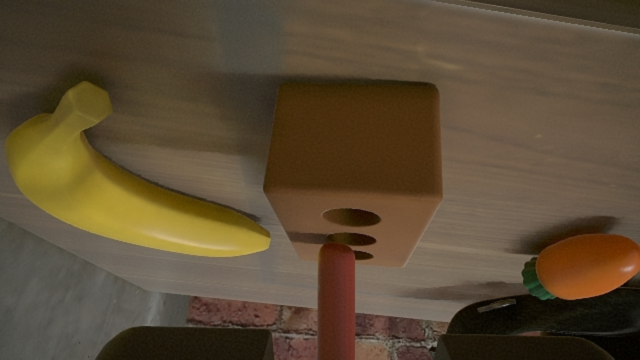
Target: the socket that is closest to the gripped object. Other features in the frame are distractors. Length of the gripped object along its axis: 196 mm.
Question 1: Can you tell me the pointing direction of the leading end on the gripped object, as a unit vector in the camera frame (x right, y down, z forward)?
[0.10, -0.90, 0.43]

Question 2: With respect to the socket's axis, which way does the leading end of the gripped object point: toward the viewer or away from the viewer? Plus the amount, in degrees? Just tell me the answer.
2° away

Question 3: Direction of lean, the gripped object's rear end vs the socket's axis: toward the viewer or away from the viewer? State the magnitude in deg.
2° toward

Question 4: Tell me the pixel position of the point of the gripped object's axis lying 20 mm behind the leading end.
(332, 293)

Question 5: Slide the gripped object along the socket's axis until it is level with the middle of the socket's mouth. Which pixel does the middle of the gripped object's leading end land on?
(336, 240)

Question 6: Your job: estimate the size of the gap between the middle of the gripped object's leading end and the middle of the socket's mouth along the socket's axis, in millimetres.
1.7

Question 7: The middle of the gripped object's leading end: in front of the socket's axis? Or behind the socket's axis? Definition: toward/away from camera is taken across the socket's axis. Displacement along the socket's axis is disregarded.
Behind

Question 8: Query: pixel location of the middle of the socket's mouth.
(351, 239)

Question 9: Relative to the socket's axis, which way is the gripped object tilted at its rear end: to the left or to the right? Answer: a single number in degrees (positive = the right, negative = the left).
-1

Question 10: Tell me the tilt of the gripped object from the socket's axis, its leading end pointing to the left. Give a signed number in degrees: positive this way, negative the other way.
-1

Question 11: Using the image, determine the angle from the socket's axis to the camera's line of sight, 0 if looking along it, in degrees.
75
